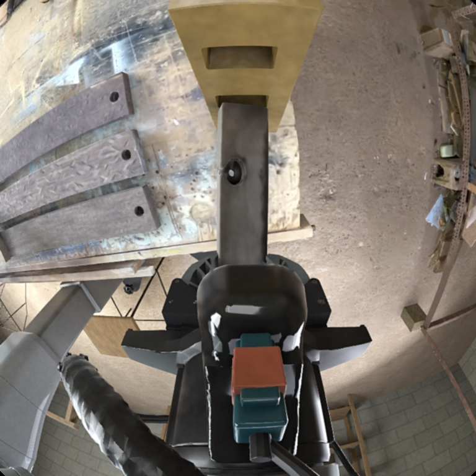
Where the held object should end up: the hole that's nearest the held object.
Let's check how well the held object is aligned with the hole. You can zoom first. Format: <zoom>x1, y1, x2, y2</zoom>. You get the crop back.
<zoom>130, 60, 350, 280</zoom>
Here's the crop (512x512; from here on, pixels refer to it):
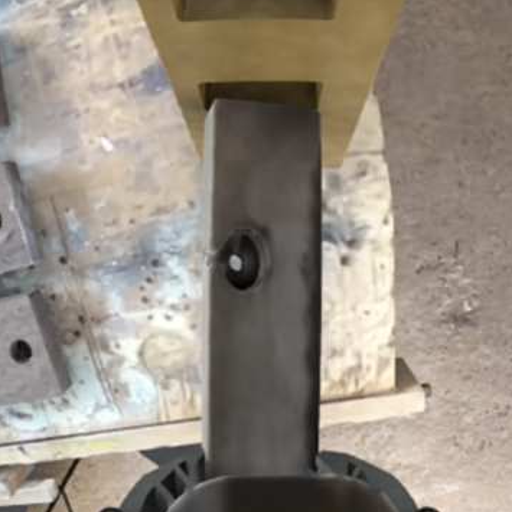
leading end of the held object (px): [260, 110]
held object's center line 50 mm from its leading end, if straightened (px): [260, 231]
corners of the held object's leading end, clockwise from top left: [213, 95], [318, 105], [300, 123], [205, 116]

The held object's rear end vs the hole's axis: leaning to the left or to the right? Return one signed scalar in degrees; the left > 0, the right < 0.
0
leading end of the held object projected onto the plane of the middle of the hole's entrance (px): [260, 107]
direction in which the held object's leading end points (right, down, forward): [0.00, -0.98, -0.18]

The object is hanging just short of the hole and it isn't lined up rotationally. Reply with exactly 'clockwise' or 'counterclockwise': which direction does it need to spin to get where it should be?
counterclockwise

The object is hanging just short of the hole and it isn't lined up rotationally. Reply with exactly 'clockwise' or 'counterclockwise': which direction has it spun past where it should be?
clockwise
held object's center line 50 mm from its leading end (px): [260, 233]
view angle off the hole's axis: 63°
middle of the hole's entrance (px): [260, 96]

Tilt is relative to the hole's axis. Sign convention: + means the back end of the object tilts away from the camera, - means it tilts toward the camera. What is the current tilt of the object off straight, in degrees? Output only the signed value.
+4
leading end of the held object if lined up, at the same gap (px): [260, 99]
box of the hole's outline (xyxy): [196, 81, 323, 111]

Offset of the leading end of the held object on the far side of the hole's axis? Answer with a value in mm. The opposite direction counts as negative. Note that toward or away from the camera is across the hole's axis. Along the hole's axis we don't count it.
9.7
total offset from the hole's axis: 9.7 mm
